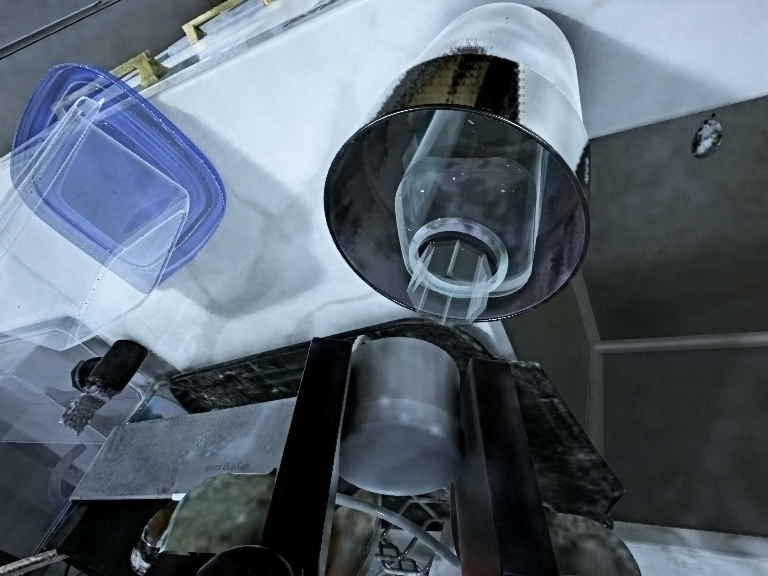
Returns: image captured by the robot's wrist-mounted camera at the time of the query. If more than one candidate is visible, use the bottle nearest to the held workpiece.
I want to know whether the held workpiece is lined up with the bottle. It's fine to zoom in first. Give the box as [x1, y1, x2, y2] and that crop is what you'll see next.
[200, 150, 570, 520]
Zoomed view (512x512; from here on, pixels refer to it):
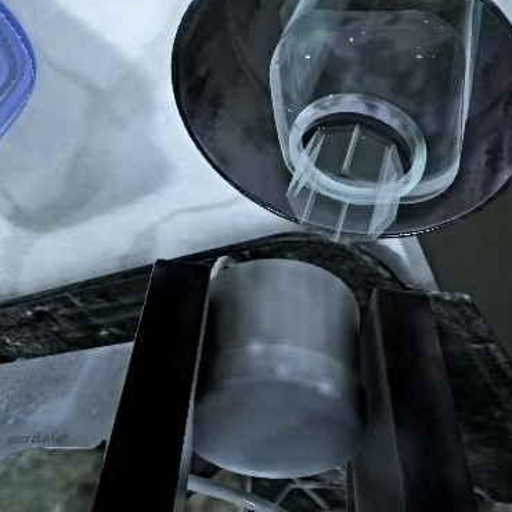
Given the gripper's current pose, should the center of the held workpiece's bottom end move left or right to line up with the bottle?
Right
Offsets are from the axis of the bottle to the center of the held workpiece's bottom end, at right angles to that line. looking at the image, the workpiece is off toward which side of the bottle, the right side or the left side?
the left side
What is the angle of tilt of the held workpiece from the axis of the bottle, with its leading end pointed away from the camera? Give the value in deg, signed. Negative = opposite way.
8
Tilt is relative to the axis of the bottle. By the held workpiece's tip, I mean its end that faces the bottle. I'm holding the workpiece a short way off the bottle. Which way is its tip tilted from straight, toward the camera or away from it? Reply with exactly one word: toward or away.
away
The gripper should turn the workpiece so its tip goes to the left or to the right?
So the tip goes to the right.
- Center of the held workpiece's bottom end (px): [277, 313]
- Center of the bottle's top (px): [339, 207]
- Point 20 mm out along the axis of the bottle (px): [311, 305]
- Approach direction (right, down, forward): [0.29, -0.69, 0.66]
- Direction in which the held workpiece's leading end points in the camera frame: [0.05, -0.65, 0.76]
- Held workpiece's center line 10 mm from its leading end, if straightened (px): [257, 374]
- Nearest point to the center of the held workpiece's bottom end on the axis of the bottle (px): [305, 322]
